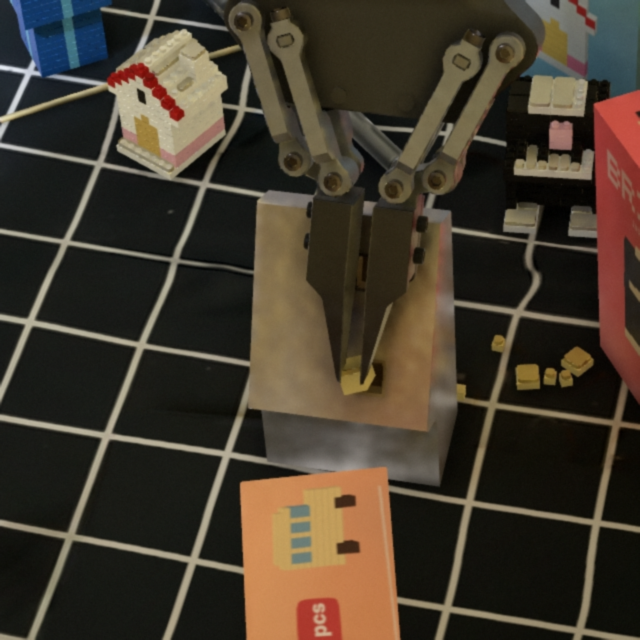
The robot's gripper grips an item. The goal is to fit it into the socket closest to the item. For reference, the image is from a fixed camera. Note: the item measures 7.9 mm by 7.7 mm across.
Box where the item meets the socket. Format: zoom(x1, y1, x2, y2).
zoom(310, 330, 420, 440)
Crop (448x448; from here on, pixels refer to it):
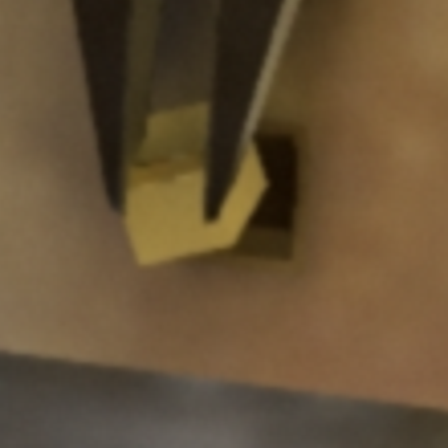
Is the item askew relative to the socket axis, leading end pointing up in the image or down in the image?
Up
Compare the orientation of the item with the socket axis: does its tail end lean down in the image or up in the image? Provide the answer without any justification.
Down
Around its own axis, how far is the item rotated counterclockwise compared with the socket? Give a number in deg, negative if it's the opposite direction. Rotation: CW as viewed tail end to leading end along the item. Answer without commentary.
20.7
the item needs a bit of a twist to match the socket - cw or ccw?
cw
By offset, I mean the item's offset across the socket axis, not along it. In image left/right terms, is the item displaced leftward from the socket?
Yes
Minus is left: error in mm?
-1.8 mm
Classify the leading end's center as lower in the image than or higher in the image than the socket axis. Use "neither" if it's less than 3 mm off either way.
Higher
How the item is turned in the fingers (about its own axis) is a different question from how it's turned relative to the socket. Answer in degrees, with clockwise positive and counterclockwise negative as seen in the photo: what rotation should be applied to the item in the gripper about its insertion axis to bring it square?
+22.9°
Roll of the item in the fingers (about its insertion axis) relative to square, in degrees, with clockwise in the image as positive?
-22.9°
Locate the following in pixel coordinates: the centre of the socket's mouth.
(232, 191)
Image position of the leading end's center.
(205, 150)
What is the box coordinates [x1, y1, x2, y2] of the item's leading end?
[143, 93, 267, 206]
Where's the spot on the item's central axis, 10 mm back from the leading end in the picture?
(175, 201)
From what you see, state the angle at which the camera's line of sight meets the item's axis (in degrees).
26.8
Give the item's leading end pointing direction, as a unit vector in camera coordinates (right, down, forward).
[0.24, -0.37, 0.90]
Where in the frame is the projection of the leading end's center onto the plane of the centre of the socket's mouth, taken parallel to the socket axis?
(210, 144)
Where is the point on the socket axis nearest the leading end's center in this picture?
(228, 197)
